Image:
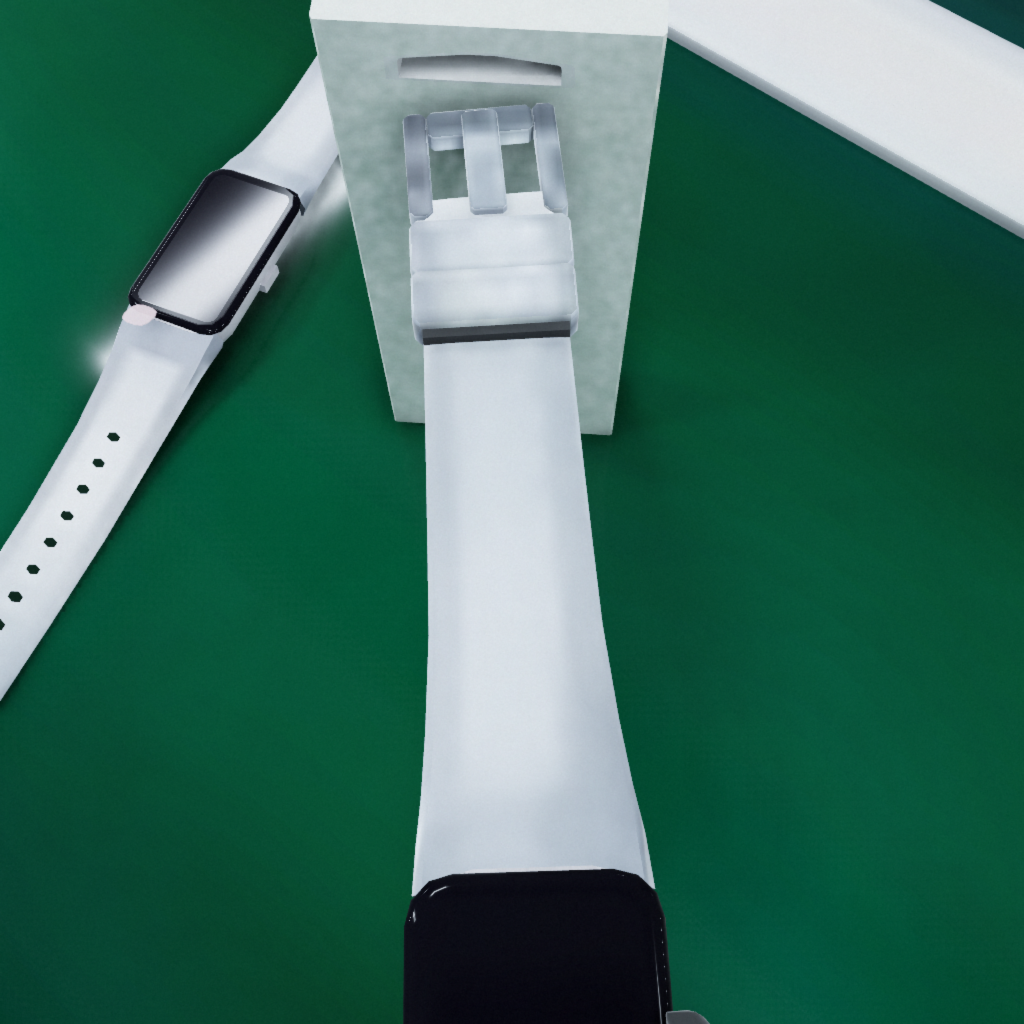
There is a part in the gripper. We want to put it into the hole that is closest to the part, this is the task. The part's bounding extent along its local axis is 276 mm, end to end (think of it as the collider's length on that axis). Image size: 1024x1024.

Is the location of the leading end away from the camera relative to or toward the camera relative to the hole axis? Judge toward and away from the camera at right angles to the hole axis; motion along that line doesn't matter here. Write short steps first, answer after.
Leading end at (479, 109), hole at (479, 68)
Gap along the axis ≈ 3.8 mm
Pushed straight in, it lands at (482, 88)
Its miss has a component of 19.0 px away from the camera
Scale that way ≈ 5.63 px/mm
Offset = 19.0 / 5.63 = 3.4 mm
=> away

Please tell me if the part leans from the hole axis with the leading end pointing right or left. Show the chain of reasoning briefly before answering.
Leading end at (479, 109)
50 mm back along its center line: (495, 438)
If it were straight, that would be at (440, 434)
The difference has a component of 55.5 px right
At about 8.58 px/mm, that's 55.5 / 8.58 = 6.5 mm
Its back end leans asin(6.5 / 50) = 7° that way, so its leading end points left
=> left

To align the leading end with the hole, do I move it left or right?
left

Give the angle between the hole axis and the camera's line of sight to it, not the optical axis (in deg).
44

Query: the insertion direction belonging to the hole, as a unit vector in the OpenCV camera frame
[0.08, -0.90, 0.42]

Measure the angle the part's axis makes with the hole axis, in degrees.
7
